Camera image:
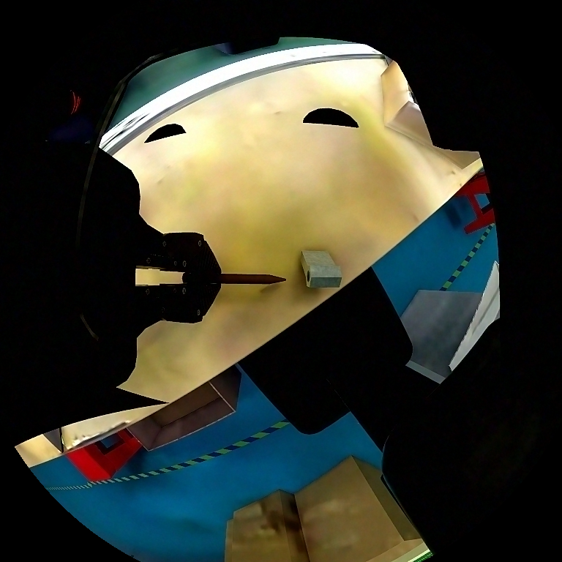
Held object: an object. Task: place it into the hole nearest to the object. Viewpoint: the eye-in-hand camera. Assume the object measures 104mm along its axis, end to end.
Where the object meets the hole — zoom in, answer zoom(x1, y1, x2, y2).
zoom(240, 220, 340, 320)
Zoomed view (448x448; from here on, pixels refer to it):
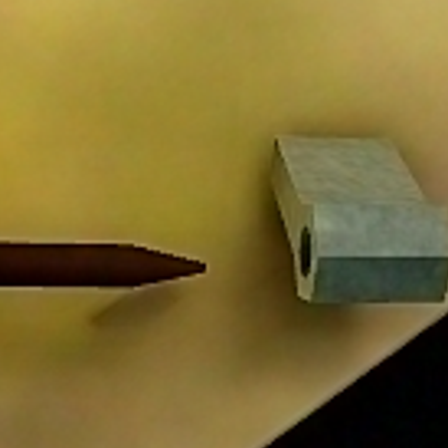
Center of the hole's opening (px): (305, 252)
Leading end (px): (205, 267)
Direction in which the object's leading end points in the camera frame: [0.99, 0.02, 0.17]
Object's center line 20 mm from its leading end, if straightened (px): (115, 267)
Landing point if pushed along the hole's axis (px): (306, 267)
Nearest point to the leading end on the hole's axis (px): (204, 251)
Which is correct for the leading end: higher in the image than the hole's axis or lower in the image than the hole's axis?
Lower
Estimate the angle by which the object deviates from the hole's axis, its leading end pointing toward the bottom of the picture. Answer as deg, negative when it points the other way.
+1
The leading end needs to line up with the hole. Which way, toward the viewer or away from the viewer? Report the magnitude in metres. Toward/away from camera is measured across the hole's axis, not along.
Hard to tell from this view: somewhere between 0.0070 m toward and 0.0070 m away. A closer look or another angle would help.
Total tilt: 4 deg
